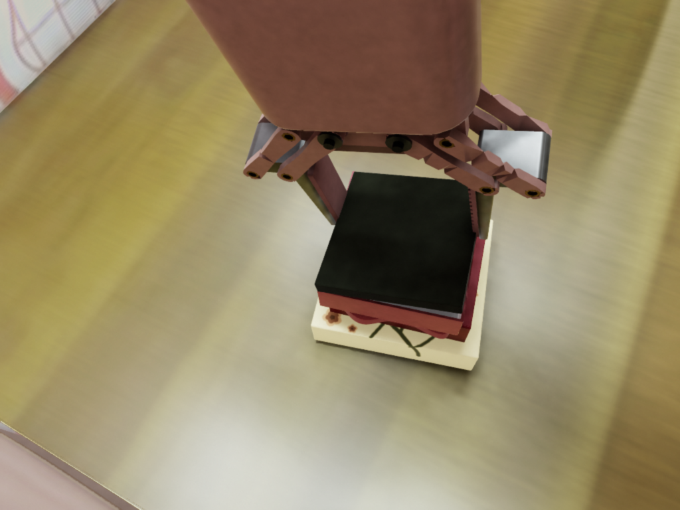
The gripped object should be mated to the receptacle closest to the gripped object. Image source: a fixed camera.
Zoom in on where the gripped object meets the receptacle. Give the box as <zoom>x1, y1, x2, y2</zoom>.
<zoom>220, 80, 570, 430</zoom>
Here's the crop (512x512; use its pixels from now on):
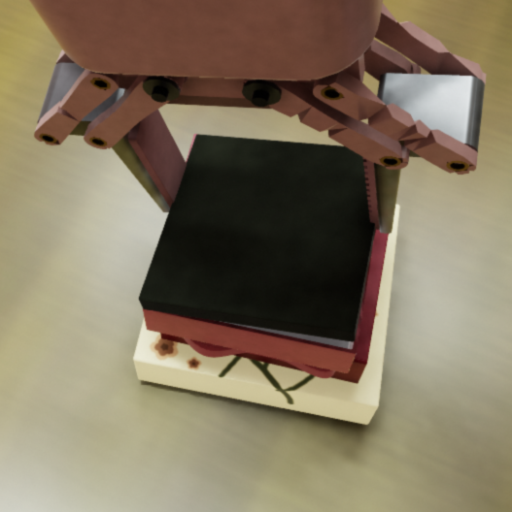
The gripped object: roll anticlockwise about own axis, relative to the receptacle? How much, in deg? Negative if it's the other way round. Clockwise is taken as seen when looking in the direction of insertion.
-1
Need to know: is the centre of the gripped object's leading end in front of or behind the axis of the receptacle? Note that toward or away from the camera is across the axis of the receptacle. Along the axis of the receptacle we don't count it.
In front
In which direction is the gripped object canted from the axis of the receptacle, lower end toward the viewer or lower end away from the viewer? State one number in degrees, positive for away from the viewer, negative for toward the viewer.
-5
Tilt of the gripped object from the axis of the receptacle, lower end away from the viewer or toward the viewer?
Toward
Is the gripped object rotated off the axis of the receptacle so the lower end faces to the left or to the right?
Right
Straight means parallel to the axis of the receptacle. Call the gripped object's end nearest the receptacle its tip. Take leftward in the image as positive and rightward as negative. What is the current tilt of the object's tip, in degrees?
-9°
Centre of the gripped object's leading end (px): (268, 234)
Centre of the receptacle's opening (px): (268, 234)
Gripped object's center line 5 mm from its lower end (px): (267, 226)
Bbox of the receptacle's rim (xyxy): [145, 135, 382, 350]
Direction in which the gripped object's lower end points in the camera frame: [0.19, 0.56, 0.81]
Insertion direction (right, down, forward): [0.04, 0.48, 0.88]
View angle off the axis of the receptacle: 30°
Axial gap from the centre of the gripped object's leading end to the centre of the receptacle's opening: 13.9 mm
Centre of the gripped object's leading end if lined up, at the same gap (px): (270, 216)
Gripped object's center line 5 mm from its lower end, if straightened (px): (269, 227)
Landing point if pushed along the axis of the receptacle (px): (266, 251)
